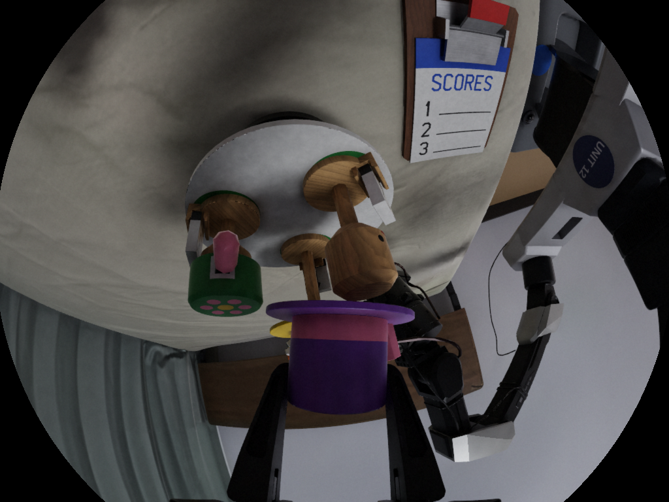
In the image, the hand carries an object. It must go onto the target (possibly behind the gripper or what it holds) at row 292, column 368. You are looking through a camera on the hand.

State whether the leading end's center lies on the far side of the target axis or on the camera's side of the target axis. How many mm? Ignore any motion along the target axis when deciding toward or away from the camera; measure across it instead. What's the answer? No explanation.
5.9 mm to the camera's side
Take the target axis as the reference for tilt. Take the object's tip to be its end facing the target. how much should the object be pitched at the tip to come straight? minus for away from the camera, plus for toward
-4°
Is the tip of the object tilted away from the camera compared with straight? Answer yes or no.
no
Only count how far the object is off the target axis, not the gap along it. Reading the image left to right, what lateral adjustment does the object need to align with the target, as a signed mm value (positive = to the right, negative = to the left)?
+17.3 mm
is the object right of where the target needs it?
no
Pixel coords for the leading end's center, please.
[340, 314]
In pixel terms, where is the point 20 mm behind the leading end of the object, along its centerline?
[338, 353]
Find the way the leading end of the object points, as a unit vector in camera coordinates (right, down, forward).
[0.04, -0.91, 0.40]
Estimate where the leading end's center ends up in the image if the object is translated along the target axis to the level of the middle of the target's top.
[336, 296]
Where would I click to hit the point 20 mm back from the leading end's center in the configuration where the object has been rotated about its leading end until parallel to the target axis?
[348, 352]
